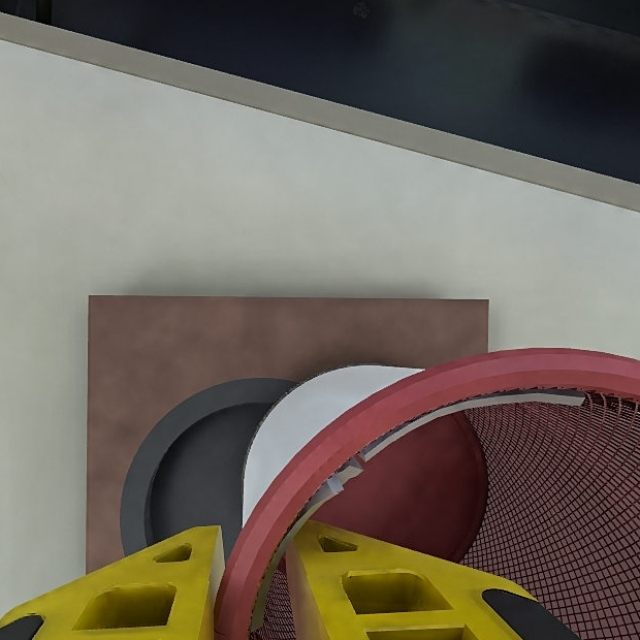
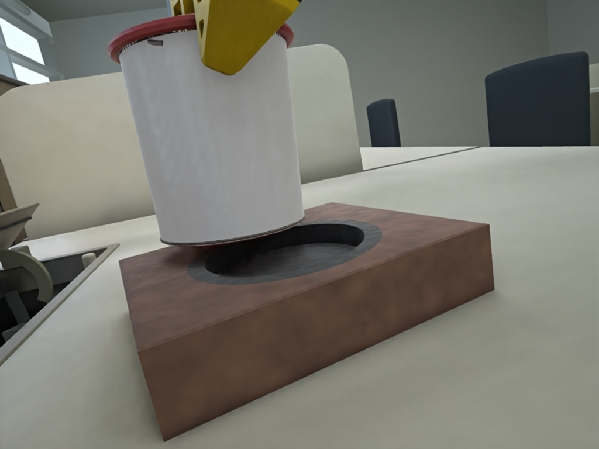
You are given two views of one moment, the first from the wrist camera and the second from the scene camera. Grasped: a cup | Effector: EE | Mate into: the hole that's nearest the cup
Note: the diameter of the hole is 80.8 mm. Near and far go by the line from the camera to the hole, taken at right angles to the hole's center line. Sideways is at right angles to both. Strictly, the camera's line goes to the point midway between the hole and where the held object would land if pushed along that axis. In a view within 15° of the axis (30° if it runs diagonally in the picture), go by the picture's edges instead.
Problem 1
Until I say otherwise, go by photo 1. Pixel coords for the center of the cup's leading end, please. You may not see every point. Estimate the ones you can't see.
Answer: (364, 485)
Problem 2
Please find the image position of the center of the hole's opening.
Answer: (261, 519)
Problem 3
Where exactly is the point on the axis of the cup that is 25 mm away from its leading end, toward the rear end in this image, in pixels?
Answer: (386, 510)
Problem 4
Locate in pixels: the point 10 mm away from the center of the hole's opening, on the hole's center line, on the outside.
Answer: (262, 528)
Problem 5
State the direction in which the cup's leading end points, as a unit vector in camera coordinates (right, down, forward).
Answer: [0.01, -0.07, 1.00]
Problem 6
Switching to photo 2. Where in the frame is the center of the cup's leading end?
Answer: (235, 228)
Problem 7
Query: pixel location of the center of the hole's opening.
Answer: (284, 245)
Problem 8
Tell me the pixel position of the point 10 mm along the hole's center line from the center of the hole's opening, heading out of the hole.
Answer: (280, 226)
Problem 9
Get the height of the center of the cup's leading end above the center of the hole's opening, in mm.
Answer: 8.4
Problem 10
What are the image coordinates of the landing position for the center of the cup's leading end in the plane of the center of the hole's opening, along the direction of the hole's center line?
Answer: (238, 243)
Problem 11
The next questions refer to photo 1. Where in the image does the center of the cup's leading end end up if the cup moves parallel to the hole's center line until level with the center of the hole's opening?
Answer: (358, 480)
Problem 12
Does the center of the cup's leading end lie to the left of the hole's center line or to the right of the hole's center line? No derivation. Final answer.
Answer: right
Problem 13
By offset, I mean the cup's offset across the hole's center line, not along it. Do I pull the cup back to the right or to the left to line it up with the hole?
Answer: left
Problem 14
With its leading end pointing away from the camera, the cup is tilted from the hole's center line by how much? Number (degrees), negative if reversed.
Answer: -3
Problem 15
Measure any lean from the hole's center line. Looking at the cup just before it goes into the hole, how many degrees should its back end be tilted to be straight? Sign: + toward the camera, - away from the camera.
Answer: +3°
